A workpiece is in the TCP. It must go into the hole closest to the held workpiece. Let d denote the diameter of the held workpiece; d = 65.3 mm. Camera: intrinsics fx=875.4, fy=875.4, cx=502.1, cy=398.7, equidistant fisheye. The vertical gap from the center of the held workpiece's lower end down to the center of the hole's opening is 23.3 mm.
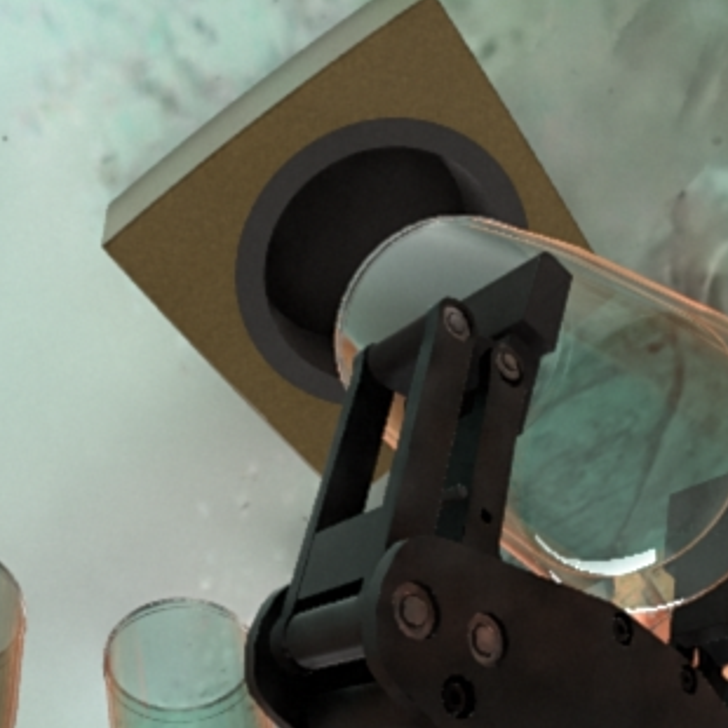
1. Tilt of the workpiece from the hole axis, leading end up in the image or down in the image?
down
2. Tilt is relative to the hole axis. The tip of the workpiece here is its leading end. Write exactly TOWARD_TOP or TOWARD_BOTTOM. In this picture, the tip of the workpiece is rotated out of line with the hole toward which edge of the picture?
TOWARD_BOTTOM
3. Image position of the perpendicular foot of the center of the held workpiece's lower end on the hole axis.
(412, 297)
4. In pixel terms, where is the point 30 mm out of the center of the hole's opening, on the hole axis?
(419, 306)
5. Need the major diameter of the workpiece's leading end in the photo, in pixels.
238 px
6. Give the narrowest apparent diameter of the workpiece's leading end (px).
220 px
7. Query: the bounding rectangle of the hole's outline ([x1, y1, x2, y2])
[264, 146, 504, 383]
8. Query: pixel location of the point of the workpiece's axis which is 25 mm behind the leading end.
(485, 355)
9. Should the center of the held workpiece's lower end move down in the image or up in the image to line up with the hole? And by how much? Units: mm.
up, 13 mm
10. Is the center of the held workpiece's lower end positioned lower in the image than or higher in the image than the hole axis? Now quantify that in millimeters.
lower, 13 mm
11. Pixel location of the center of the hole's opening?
(388, 269)
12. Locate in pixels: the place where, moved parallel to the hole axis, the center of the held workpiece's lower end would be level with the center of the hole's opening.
(426, 305)
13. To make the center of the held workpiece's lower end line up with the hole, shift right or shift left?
left
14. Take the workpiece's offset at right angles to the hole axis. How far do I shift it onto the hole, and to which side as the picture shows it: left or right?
11 mm to the left
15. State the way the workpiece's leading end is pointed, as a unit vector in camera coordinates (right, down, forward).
[-0.37, -0.26, 0.89]
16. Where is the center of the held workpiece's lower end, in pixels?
(452, 335)
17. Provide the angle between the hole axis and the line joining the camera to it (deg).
24.0 degrees
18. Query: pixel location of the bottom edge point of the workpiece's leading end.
(463, 447)
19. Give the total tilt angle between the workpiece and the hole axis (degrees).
11.3 degrees
